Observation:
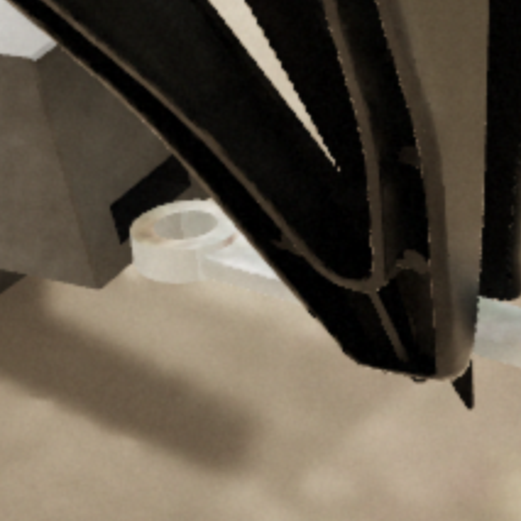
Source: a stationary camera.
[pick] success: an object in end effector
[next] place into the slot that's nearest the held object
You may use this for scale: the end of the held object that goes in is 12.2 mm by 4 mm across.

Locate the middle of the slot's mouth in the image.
[151, 195]

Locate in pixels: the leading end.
[145, 229]

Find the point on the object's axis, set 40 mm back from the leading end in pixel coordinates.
[441, 310]

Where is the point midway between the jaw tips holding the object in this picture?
[444, 324]

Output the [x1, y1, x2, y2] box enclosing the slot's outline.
[109, 147, 191, 244]

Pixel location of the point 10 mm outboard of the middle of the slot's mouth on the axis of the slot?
[219, 207]

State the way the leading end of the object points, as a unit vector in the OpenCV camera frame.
[-0.71, -0.20, 0.68]

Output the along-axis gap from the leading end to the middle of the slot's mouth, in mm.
4 mm

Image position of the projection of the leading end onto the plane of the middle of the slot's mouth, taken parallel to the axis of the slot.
[120, 224]

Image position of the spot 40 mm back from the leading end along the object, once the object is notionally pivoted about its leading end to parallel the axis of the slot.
[443, 286]

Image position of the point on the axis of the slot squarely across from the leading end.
[175, 199]

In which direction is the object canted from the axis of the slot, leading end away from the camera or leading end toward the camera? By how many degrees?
Toward, 1 degree

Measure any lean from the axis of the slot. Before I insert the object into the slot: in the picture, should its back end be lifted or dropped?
Lifted

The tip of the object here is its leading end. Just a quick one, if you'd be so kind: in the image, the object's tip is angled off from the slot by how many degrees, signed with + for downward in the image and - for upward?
-4°

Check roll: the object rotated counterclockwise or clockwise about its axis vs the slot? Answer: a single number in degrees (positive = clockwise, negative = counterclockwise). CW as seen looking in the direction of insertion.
7

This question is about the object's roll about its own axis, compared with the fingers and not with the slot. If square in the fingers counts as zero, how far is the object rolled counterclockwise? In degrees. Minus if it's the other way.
-9

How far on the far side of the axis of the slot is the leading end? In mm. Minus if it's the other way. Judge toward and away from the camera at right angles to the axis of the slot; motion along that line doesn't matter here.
-4

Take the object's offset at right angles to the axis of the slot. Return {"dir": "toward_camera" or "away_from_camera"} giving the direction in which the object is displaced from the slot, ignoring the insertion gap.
{"dir": "toward_camera"}
